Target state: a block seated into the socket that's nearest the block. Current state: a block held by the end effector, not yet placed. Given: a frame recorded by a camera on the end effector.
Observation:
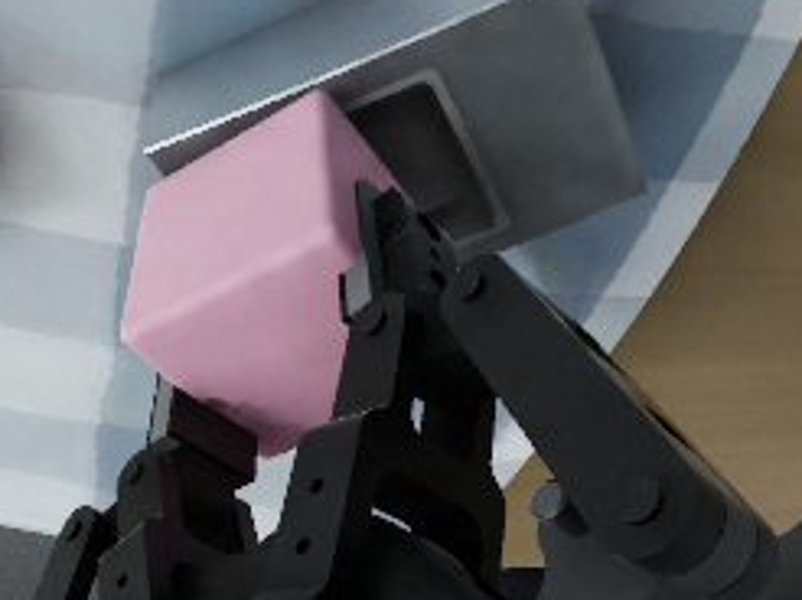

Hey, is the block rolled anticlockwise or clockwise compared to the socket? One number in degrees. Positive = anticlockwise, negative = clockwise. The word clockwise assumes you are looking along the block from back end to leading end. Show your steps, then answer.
Across its leading end, its midline runs from (208, 252) to (380, 158)
Matched to the socket, that would run from (201, 244) to (387, 167)
So it's rolled about 8° anticlockwise
=> 8
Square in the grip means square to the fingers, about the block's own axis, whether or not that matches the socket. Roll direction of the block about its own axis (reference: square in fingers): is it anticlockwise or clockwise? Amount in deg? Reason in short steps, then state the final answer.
Across its leading end, its midline runs from (208, 252) to (380, 158)
Square in the fingers, that would run from (220, 263) to (368, 146)
So it's rolled about 10° clockwise
=> 10° clockwise
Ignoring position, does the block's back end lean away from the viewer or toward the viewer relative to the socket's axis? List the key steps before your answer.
If it were straight, the block would be seen about 44° from end-on
It's seen about 38° from end-on
Its back end leans 44 - 38 = 6° toward the viewer, so its leading end points away from the viewer
=> Toward
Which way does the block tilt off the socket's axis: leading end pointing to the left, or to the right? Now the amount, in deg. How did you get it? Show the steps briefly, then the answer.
Leading end at (291, 207)
30 mm back along its center line: (293, 296)
If it were straight, that would be at (293, 306)
The difference has a component of 1.5 px to the right
At about 4.83 px/mm, that's 1.5 / 4.83 = 0.3 mm
Its back end leans asin(0.3 / 30) = 1° that way, so its leading end points to the left
=> 1° left
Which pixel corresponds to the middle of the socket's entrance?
(368, 196)
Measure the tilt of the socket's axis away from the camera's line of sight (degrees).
43
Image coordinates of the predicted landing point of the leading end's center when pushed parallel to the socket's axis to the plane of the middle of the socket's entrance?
(291, 197)
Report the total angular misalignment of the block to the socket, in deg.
6
